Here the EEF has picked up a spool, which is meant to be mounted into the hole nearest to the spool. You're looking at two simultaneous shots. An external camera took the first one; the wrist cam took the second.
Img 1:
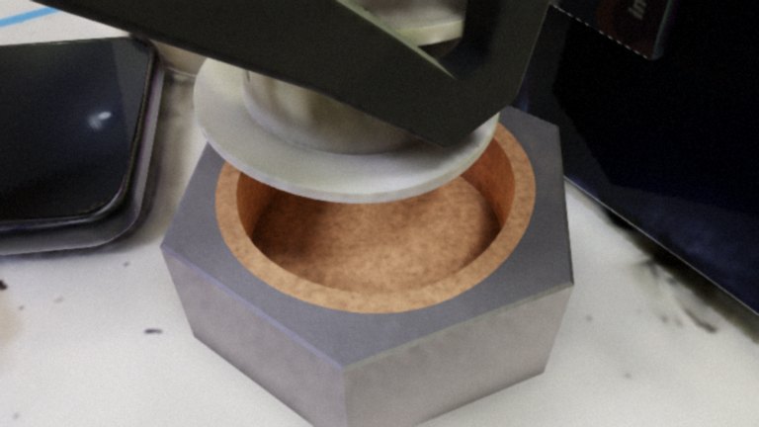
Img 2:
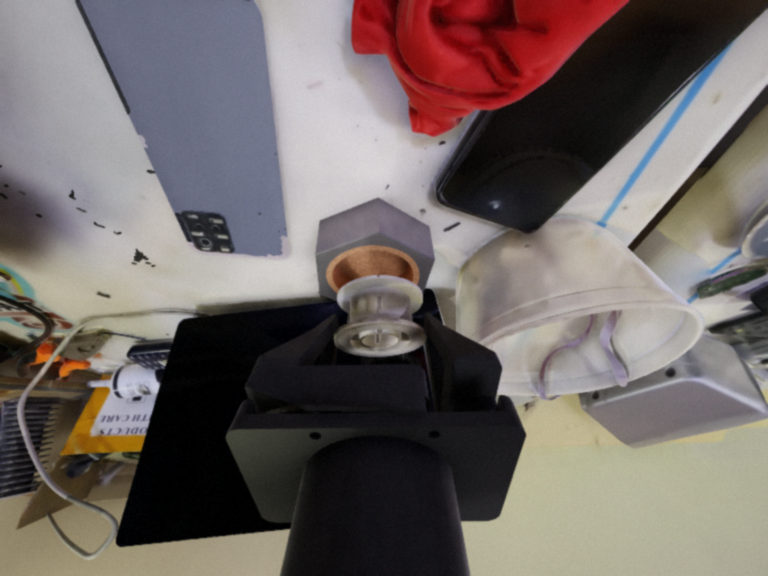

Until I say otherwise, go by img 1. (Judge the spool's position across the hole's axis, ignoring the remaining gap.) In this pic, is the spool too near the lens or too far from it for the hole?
Too far
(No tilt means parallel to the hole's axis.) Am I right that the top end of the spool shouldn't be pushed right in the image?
Yes
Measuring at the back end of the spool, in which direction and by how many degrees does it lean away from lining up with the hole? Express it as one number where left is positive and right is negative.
-5°
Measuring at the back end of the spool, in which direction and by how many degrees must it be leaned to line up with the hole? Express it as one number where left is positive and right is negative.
+5°
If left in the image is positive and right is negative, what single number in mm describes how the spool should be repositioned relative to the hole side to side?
-4.8 mm
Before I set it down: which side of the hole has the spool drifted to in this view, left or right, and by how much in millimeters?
Left, 4.8 millimeters
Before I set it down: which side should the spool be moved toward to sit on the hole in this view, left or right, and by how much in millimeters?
Right, 4.8 millimeters
